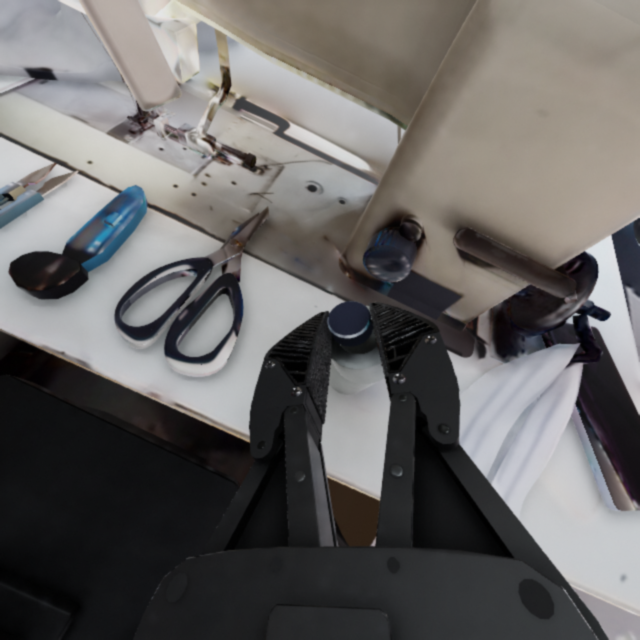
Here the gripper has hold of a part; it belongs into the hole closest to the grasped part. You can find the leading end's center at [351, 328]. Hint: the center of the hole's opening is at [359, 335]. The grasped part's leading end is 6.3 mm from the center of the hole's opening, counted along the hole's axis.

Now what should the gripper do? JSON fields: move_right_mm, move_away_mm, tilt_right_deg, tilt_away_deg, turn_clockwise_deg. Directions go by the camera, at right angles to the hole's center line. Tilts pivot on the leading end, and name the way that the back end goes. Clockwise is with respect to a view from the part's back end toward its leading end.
{"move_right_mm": 3.1, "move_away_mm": -2.1, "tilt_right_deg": 0, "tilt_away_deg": 1, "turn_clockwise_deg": 0}
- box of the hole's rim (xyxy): [338, 317, 381, 354]
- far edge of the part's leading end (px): [346, 312]
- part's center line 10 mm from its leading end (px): [349, 320]
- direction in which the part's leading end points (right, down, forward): [0.25, 0.51, 0.82]
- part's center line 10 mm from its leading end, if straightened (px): [349, 320]
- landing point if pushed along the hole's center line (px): [353, 333]
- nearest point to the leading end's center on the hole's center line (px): [357, 330]
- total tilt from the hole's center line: 1°
